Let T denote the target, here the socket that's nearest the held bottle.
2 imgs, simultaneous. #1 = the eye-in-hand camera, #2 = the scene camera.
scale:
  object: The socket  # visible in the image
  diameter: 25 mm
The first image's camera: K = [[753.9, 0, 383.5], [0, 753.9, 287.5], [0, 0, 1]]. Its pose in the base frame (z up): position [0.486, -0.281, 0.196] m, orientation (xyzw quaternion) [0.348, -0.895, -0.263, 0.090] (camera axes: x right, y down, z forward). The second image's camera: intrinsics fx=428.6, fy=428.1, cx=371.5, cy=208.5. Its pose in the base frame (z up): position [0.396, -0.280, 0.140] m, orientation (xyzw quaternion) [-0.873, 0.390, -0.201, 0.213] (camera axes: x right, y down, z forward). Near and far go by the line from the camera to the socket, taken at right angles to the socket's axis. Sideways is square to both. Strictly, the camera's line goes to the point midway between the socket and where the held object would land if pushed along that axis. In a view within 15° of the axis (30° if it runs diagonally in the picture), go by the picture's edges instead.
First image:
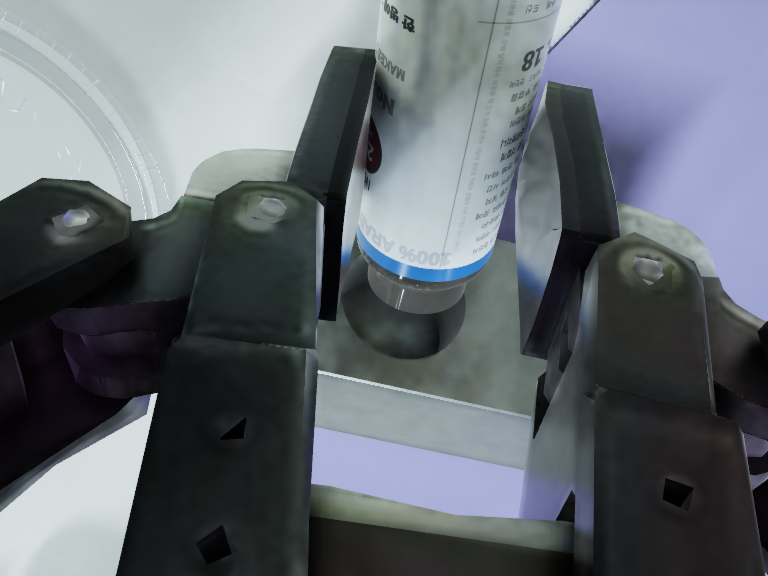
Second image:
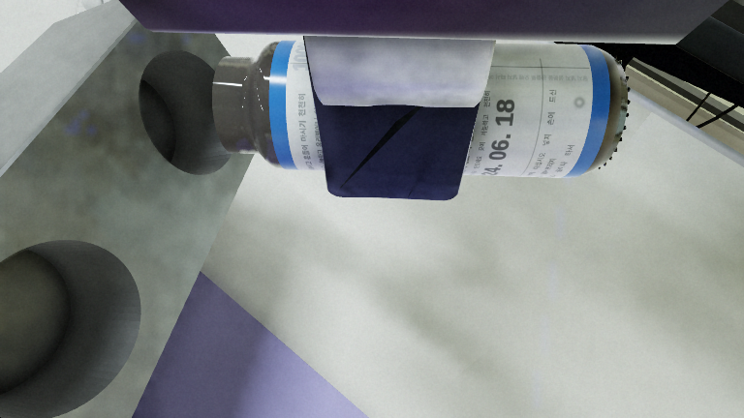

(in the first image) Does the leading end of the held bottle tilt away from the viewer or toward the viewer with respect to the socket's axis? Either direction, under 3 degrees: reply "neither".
toward

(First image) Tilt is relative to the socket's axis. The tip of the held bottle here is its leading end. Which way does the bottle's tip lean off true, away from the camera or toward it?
Toward

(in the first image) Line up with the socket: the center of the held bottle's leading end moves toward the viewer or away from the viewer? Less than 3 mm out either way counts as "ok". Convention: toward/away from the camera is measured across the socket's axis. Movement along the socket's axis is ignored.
ok

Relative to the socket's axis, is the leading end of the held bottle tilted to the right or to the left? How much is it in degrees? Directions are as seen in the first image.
14 degrees right
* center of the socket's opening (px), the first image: (404, 298)
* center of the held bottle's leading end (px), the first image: (416, 278)
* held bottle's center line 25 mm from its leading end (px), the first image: (437, 167)
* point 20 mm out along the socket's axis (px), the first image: (430, 254)
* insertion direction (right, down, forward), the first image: [-0.20, 0.40, 0.89]
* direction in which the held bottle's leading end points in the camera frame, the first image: [-0.11, 0.71, 0.70]
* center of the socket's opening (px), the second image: (194, 113)
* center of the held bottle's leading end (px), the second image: (231, 106)
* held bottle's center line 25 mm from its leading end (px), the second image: (359, 108)
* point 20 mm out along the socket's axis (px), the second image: (274, 97)
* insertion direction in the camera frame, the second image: [-0.91, 0.06, 0.41]
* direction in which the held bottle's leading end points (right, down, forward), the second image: [-1.00, -0.03, 0.05]
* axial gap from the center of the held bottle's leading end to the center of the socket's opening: 9.8 mm
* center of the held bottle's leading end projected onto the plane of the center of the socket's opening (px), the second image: (194, 113)
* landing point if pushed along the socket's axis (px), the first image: (404, 298)
